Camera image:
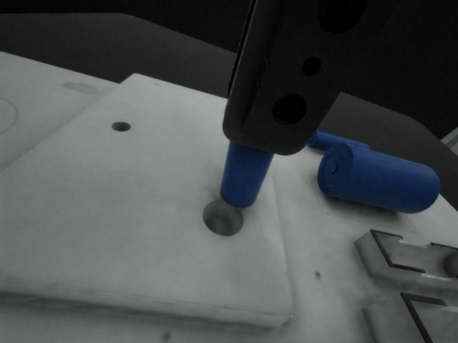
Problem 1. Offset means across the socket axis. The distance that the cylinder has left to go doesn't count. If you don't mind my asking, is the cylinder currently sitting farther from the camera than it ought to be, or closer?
farther
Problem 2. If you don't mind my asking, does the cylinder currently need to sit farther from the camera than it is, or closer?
closer
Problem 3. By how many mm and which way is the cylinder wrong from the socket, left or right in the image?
1.7 mm right
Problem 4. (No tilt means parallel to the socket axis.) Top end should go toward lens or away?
away
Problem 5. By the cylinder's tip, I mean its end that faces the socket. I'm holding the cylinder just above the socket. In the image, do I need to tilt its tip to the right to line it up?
No
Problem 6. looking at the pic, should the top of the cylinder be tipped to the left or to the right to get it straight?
right
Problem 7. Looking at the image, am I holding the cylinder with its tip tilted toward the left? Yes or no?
No
